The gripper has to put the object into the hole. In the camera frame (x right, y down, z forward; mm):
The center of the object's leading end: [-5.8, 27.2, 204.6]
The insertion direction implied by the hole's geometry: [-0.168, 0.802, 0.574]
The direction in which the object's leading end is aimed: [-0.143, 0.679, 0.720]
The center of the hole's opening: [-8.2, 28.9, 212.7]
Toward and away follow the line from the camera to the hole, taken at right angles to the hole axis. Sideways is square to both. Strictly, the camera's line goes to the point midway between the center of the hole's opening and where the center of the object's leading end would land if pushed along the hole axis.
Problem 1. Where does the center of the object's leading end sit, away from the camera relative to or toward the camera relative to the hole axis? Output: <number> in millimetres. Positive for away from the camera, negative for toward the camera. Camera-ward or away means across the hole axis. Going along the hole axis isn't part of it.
-5
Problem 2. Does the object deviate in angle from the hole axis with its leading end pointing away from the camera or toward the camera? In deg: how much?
11° away
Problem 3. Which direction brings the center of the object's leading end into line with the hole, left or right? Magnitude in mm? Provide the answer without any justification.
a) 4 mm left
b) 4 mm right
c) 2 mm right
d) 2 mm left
d
